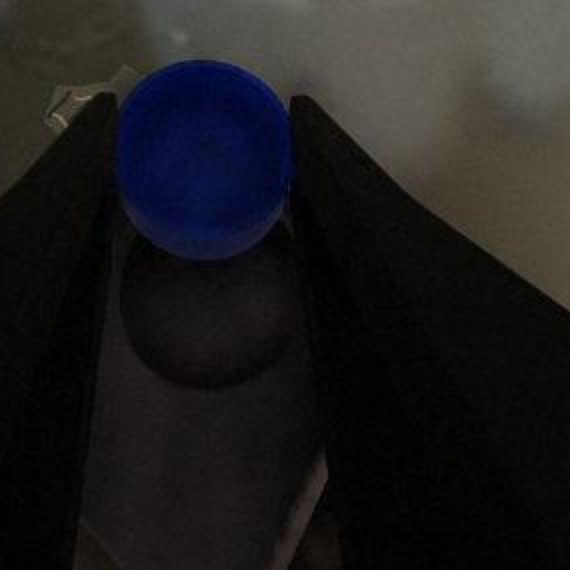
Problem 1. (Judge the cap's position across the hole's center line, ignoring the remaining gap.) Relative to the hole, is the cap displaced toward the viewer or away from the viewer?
Away from the viewer
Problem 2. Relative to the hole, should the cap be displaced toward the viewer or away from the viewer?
Toward the viewer
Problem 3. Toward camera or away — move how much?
12.3 mm toward the camera.
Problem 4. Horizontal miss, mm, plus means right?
4.6 mm
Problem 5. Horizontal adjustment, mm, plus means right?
-4.6 mm
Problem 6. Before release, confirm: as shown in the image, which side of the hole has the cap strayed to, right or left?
Right
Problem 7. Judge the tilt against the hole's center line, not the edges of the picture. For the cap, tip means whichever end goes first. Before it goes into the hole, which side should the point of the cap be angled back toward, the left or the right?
It should be angled back toward the right.
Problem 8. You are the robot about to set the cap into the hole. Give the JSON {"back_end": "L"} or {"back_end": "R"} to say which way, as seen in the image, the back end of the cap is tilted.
{"back_end": "R"}
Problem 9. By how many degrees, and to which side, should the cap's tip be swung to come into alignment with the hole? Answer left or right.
8.2 degrees, right
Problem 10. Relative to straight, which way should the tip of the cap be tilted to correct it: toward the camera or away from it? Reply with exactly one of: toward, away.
toward
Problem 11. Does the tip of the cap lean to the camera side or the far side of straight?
It leans to the far side, by 3.1°.
